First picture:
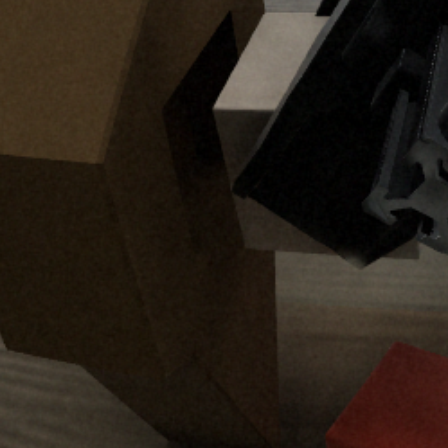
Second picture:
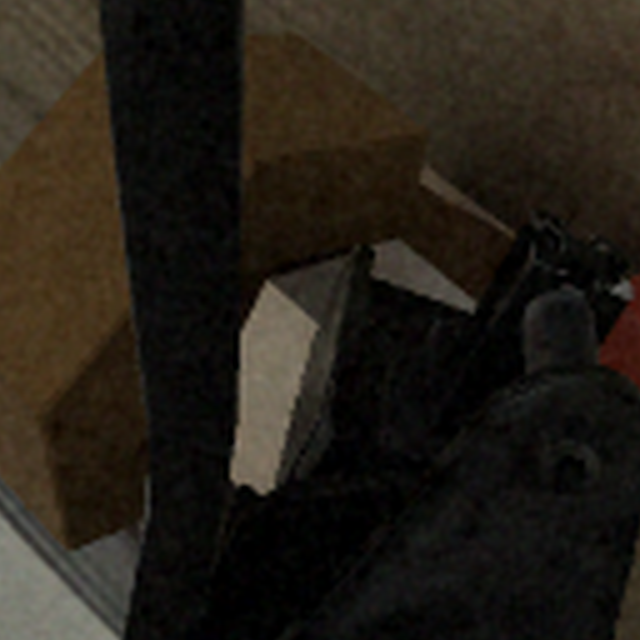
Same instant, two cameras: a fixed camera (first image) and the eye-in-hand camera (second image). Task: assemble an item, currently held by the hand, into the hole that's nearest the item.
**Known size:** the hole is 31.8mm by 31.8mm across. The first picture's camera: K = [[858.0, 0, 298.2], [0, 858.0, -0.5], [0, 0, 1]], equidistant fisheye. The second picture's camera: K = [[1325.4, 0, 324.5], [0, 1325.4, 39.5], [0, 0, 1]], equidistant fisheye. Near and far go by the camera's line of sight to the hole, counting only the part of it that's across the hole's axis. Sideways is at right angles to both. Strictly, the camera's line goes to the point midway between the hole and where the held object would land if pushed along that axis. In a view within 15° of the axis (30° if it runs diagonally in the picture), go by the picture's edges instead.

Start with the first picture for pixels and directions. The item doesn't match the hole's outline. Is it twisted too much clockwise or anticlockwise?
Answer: anticlockwise
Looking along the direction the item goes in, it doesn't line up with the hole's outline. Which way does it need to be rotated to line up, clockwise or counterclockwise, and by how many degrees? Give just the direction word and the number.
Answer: clockwise 3
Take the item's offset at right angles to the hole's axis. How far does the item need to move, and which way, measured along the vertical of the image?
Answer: 2.3 mm toward the bottom
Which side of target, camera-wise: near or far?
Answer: Far.
